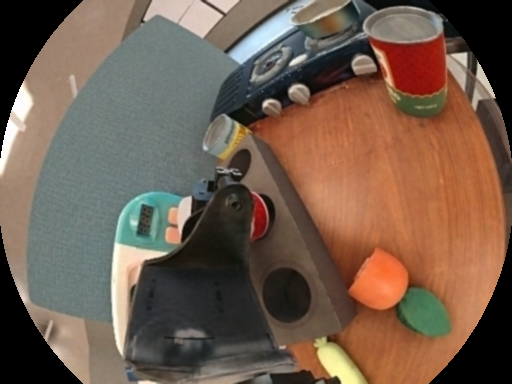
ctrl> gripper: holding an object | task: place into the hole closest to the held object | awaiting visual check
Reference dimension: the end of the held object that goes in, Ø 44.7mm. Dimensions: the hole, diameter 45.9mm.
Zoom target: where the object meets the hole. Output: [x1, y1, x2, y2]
[210, 160, 310, 260]
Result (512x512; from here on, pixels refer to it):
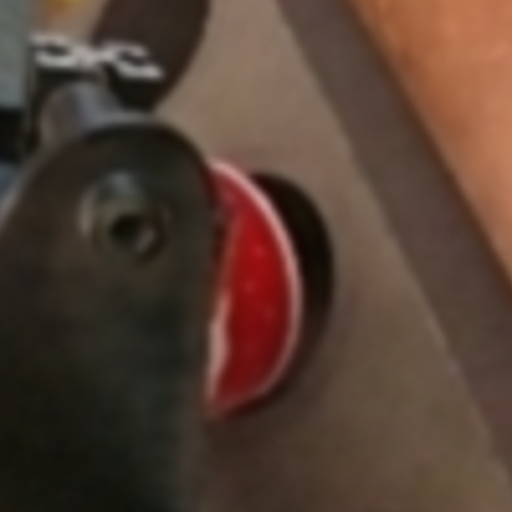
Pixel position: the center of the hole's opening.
x=236, y=294
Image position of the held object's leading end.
x=203, y=283
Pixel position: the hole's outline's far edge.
x=160, y=274
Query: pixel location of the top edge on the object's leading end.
x=206, y=159
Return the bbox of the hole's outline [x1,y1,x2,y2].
[155, 173, 334, 419]
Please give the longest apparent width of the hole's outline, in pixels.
250
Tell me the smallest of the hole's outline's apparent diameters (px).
173
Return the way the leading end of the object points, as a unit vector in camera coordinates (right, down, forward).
[0.65, -0.07, 0.75]
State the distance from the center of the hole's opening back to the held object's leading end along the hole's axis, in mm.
8.4
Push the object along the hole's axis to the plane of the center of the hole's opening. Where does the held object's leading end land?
x=237, y=291
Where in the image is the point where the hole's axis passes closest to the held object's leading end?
x=202, y=285
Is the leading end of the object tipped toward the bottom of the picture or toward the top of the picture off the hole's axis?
Up
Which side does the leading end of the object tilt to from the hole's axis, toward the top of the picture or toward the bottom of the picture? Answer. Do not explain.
Up
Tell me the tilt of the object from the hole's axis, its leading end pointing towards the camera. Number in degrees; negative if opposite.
-8.0
